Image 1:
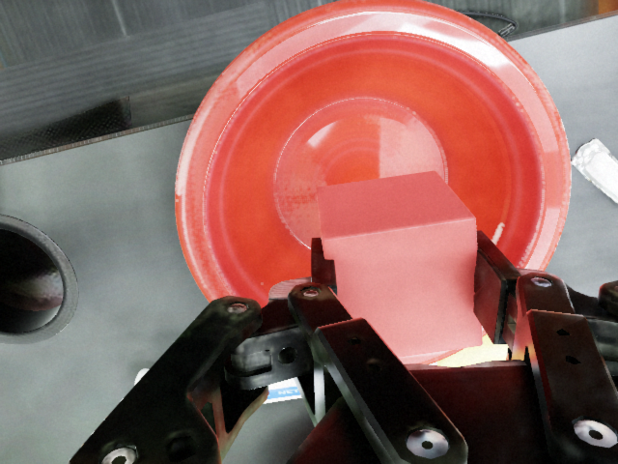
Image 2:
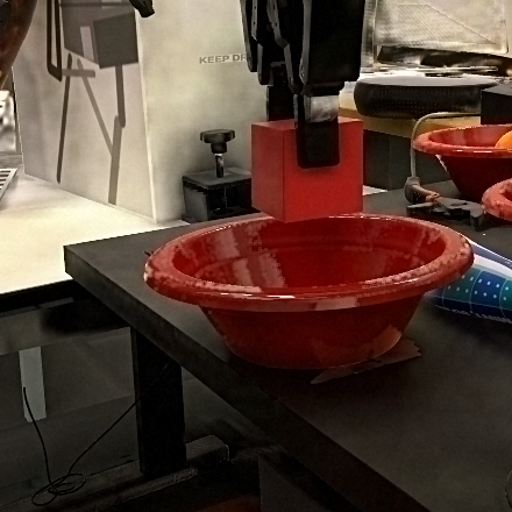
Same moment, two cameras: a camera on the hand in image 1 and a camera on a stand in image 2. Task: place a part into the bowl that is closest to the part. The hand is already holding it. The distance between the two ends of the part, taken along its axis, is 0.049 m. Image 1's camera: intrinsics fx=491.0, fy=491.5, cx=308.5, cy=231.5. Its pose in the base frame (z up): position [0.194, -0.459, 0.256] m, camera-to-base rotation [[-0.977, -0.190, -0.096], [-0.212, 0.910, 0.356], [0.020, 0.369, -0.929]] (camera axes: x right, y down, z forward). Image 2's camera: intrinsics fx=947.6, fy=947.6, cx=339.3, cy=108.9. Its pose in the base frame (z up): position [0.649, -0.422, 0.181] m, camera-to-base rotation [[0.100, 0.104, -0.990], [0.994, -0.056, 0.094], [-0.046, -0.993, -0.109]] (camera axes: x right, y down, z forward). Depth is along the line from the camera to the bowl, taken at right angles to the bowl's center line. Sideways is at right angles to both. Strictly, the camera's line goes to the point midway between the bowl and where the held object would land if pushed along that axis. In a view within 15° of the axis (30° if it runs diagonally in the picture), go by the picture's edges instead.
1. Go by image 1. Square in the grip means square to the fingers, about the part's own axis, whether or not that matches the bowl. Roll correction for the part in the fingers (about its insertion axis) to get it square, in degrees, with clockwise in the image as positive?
6°
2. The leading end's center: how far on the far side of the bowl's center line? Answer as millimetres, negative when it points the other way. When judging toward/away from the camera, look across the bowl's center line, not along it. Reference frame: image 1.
-1
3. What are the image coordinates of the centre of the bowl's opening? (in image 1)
(373, 217)
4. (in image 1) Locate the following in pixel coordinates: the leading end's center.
(382, 232)
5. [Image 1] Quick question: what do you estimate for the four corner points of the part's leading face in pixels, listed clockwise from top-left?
(315, 186), (439, 169), (444, 275), (330, 290)
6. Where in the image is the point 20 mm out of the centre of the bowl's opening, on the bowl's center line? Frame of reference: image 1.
(380, 234)
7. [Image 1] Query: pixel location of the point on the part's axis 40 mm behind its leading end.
(401, 278)
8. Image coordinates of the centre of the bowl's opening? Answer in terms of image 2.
(310, 246)
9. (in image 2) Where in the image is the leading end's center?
(306, 209)
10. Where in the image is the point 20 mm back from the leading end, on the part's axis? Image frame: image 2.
(305, 173)
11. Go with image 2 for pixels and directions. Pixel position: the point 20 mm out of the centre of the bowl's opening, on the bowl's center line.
(308, 210)
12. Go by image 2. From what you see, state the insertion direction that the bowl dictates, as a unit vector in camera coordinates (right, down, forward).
[0.05, 0.99, 0.11]
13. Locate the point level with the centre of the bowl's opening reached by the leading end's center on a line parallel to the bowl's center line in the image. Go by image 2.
(308, 246)
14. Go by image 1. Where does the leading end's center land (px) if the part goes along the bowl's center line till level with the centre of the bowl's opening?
(375, 215)
